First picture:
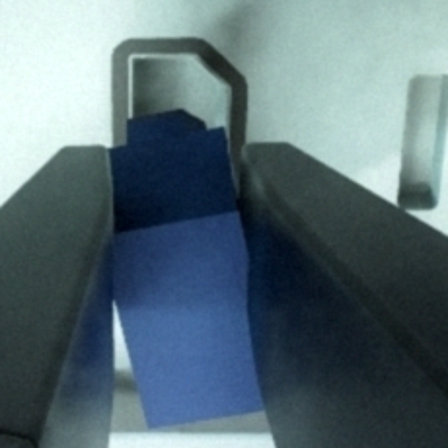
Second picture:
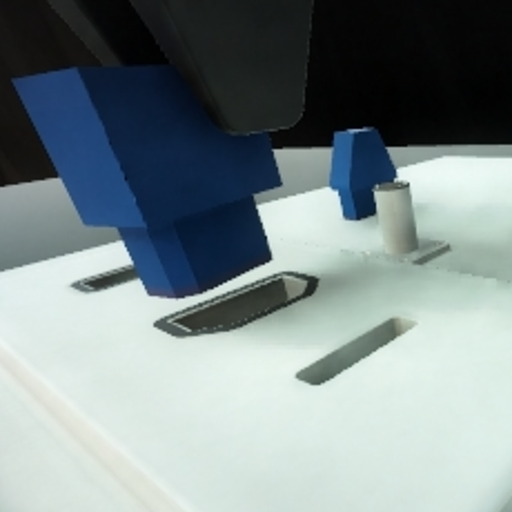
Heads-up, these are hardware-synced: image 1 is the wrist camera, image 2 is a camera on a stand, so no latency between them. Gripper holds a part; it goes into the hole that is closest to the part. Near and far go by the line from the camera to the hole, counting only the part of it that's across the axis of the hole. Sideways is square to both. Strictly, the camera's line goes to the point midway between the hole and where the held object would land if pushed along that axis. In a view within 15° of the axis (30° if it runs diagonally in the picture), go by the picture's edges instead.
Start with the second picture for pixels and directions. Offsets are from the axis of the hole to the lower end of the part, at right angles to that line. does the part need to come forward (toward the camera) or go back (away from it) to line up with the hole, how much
back, 1 mm
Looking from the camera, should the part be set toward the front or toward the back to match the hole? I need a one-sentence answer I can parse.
It should be set toward the back.
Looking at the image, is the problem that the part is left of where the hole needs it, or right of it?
It's left of it.
